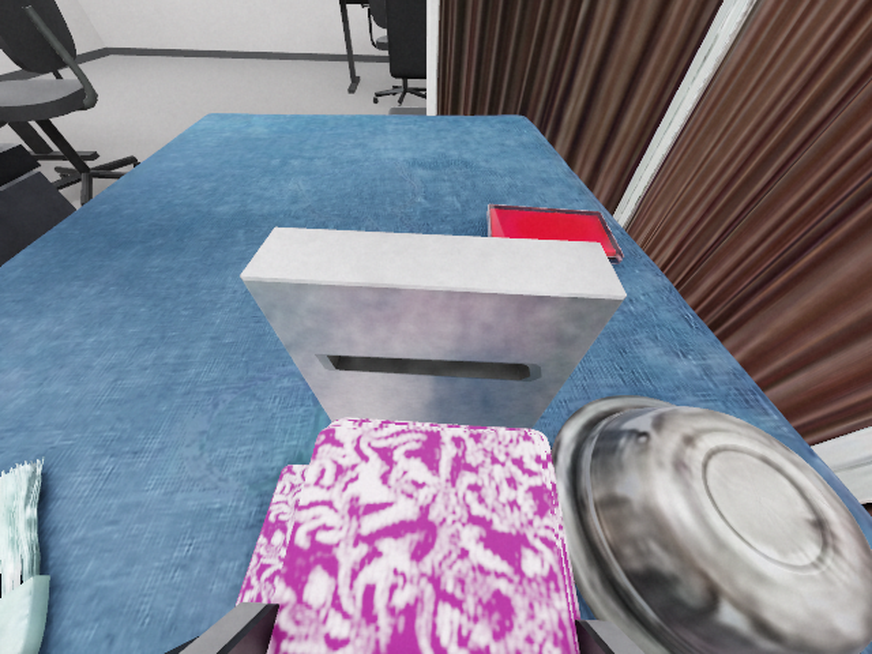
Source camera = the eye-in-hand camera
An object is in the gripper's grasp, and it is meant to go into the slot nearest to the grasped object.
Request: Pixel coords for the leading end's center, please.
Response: [437, 424]
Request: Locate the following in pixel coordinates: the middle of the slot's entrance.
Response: [429, 367]
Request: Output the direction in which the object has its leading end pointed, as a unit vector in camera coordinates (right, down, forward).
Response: [0.05, -0.79, 0.61]
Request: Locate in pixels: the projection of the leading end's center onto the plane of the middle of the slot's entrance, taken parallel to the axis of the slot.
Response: [440, 367]
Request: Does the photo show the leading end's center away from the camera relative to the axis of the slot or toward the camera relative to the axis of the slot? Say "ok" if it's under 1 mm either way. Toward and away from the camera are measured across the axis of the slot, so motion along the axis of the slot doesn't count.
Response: ok
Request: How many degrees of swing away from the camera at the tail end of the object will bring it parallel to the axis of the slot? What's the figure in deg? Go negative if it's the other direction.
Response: -2
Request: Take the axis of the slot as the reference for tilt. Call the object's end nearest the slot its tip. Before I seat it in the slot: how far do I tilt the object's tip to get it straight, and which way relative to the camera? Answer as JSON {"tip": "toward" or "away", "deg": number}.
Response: {"tip": "away", "deg": 2}
